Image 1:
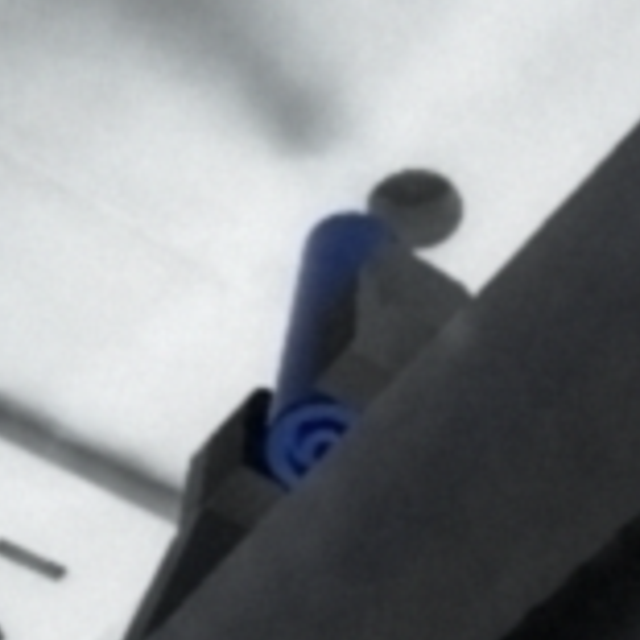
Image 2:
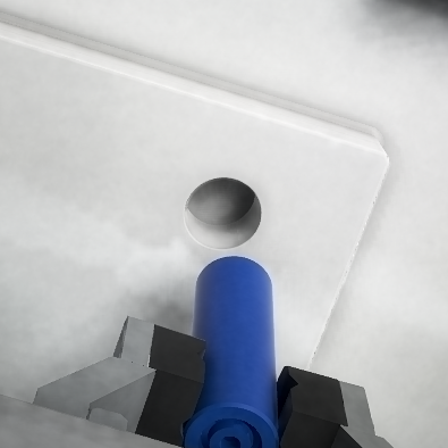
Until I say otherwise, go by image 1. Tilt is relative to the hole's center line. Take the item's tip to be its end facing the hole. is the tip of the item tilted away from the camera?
yes
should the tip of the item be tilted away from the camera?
no
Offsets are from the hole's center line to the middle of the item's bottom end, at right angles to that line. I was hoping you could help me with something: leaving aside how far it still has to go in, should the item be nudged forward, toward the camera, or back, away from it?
back
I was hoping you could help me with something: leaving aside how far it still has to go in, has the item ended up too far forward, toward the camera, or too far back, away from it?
forward
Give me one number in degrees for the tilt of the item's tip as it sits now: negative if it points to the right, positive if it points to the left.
-3°
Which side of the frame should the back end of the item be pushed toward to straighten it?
Right
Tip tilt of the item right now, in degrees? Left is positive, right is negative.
-3°
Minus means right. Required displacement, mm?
-10.4 mm
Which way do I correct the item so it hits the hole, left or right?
right
